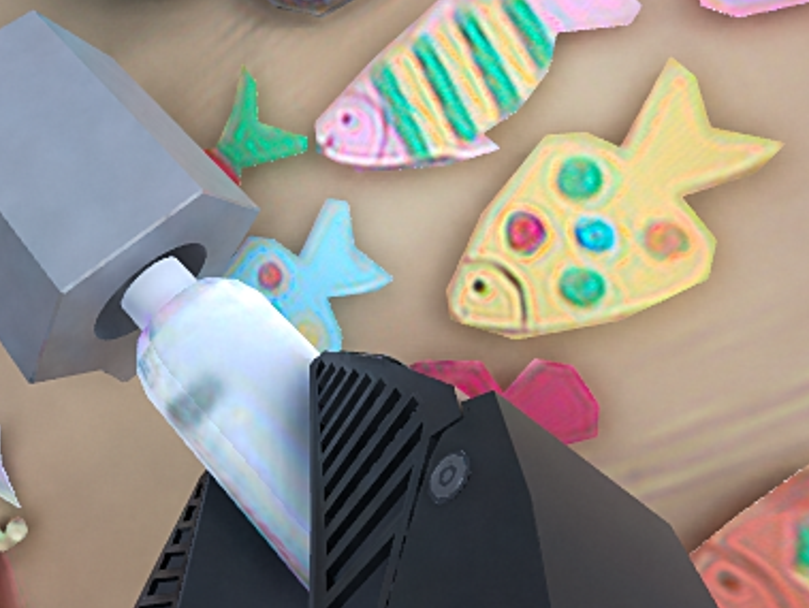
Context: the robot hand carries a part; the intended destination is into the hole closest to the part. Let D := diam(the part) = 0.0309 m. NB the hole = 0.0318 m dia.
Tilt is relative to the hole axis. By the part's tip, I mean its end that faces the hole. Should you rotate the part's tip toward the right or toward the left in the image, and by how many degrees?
Toward the right, 2°
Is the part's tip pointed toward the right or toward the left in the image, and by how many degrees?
Toward the left, 2°
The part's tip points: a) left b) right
a
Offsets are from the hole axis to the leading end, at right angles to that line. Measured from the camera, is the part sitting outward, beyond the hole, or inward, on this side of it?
Inward
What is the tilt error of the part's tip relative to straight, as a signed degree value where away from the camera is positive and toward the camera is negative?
-2°
